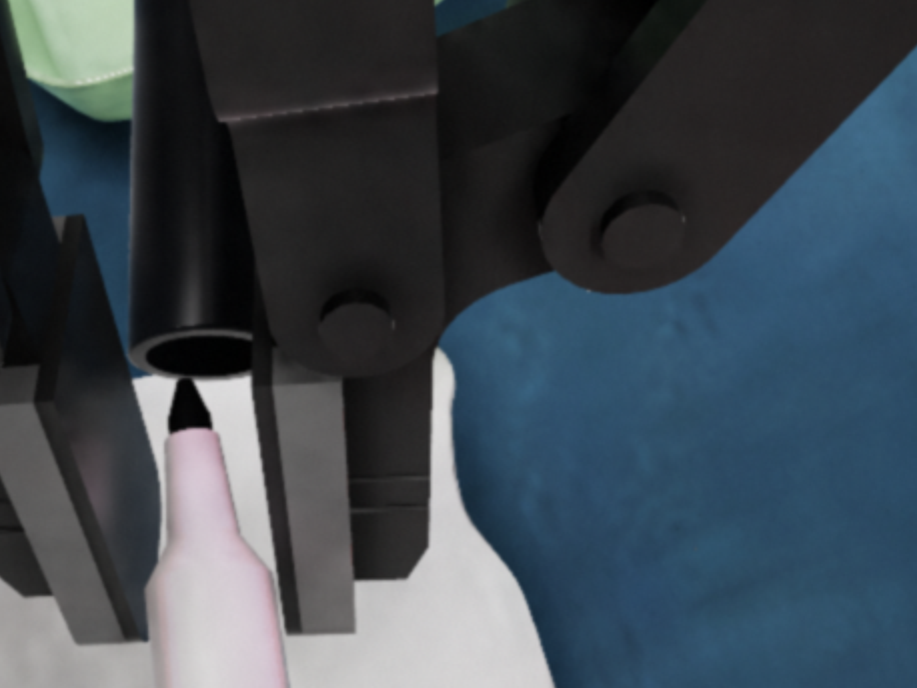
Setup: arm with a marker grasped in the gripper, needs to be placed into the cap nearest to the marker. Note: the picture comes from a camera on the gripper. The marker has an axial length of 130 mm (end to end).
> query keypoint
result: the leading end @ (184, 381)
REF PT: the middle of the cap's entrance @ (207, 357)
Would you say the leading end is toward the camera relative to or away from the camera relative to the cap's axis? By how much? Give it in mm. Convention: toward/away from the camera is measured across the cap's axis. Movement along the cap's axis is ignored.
toward, 6.0 mm
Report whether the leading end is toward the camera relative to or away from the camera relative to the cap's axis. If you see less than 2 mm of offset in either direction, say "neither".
toward
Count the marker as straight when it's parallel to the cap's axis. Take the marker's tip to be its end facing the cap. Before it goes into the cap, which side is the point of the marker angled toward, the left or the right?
It's angled toward the left.
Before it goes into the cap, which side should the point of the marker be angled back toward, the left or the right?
It should be angled back toward the right.
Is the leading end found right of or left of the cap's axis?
left
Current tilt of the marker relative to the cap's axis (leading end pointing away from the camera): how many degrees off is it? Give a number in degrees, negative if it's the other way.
6.9
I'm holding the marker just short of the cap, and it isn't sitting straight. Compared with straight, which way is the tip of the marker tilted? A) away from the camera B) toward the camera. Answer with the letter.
A
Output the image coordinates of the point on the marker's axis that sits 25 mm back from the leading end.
(215, 637)
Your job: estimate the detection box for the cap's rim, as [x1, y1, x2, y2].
[145, 335, 268, 376]
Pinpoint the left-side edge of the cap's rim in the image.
(145, 357)
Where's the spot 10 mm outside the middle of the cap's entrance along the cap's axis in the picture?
(209, 453)
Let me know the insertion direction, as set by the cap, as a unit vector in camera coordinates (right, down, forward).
[-0.02, -0.98, 0.20]
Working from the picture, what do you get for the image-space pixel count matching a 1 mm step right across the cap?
10.0
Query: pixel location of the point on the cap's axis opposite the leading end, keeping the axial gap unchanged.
(208, 400)
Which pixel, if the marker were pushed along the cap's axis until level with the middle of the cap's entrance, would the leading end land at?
(184, 336)
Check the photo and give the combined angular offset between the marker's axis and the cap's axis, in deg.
8.8°
